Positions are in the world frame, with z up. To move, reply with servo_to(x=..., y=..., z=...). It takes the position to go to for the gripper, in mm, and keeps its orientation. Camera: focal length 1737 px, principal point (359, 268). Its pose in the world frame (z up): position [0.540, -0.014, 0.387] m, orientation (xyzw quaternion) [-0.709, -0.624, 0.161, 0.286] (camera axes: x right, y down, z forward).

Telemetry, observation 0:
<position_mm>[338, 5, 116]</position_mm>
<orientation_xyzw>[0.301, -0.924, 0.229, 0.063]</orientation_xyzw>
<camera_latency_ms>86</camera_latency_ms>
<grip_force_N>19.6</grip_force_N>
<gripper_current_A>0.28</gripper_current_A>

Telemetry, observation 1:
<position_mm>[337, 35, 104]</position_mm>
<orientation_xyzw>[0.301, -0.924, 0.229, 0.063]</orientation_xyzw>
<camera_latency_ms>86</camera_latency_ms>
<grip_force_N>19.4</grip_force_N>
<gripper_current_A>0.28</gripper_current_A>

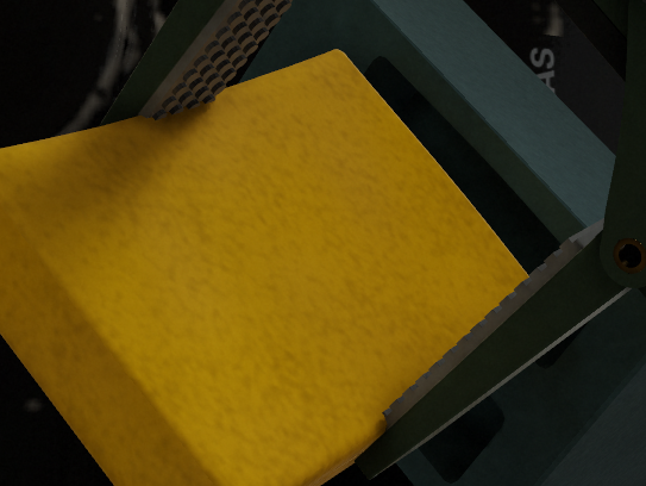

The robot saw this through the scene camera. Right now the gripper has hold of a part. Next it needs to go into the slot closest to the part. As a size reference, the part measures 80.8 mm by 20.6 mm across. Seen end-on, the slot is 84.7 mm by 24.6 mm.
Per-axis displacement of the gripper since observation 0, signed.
[-1, 30, -12]
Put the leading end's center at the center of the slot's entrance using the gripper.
servo_to(x=332, y=45, z=97)
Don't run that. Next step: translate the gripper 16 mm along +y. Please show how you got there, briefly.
Now at [337, 35, 104]
Move by [0, 16, 0]
x: 337 + 0 = 337
y: 35 + 16 = 51
z: 104 + 0 = 104
Answer: servo_to(x=337, y=51, z=104)
